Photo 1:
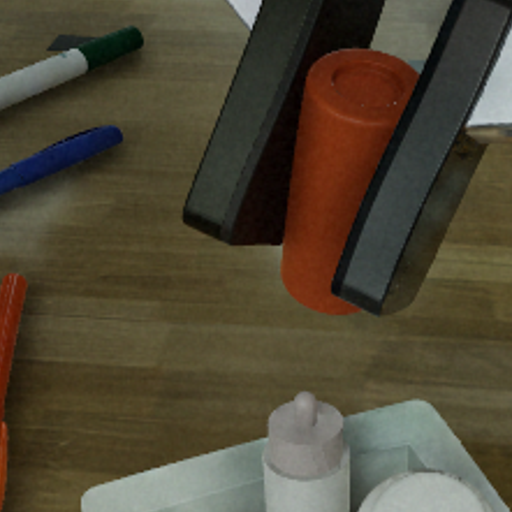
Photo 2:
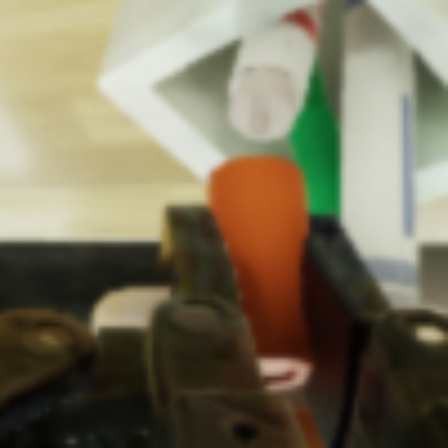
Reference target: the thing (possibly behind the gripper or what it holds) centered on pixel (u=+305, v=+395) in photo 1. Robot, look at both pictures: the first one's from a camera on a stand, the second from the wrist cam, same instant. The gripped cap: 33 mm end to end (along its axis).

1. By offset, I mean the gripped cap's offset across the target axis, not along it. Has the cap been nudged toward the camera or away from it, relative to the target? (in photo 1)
Away from it

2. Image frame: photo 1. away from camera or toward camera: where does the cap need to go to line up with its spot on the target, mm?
toward camera, 8.1 mm

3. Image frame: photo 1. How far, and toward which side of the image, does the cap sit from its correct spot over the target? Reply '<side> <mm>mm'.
right 4.6mm

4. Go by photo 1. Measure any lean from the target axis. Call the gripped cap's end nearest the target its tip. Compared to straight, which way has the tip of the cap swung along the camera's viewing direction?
Away from the camera

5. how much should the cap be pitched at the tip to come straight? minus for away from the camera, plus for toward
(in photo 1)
+12°

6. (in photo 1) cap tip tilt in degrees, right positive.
-7

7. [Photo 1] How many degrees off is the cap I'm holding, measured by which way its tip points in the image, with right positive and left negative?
-7°

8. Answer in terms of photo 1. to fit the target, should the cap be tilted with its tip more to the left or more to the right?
right
